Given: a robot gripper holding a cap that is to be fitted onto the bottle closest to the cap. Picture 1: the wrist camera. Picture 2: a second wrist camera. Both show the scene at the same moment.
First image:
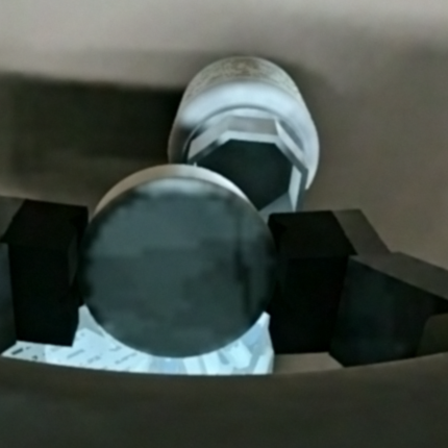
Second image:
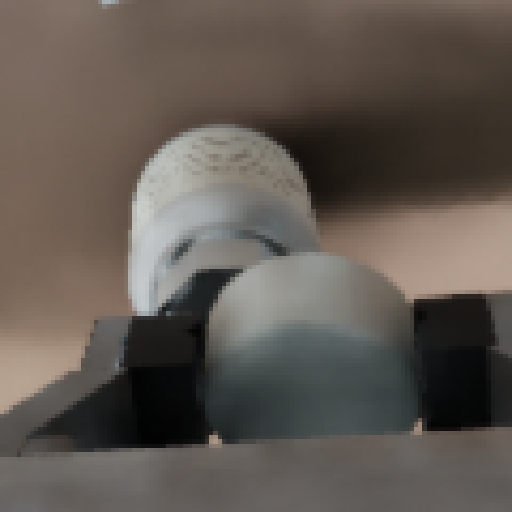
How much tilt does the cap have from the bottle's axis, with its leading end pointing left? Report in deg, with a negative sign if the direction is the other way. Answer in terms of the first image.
7

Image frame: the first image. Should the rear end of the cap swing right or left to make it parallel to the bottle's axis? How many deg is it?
left, 7 degrees

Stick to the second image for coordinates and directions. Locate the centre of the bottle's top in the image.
(232, 334)

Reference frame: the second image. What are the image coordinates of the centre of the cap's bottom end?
(312, 332)

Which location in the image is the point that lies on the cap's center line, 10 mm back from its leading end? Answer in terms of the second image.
(311, 383)

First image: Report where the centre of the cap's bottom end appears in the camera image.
(174, 247)

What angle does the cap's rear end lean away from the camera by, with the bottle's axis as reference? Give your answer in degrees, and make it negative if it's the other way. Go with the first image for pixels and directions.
-14

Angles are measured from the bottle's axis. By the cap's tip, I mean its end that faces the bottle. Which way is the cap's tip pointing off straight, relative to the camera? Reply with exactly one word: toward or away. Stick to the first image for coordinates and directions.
away

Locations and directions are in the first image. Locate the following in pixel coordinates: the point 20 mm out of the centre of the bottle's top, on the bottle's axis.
(247, 240)

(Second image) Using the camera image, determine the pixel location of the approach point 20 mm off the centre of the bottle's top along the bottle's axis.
(238, 404)

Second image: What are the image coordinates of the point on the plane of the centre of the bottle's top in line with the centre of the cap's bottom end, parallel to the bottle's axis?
(303, 291)

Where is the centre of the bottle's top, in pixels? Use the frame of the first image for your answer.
(245, 189)

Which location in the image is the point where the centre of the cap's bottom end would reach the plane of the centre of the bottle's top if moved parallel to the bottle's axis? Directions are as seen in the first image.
(181, 214)

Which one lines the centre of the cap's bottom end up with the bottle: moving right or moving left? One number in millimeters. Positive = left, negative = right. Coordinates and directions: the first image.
-11.4

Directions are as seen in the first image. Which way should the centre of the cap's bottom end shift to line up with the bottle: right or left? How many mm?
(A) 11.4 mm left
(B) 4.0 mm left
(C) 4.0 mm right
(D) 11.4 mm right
D

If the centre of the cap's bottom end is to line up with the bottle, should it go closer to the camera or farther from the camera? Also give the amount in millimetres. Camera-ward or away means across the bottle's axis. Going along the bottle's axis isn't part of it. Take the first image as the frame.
closer, 6.4 mm

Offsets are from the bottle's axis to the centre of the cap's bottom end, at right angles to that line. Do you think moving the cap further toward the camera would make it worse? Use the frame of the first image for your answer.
No

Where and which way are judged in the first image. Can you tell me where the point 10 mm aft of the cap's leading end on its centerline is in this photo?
(177, 266)

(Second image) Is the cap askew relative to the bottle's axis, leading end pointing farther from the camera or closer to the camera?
closer

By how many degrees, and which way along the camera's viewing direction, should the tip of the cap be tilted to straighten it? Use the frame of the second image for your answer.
14° away from the camera
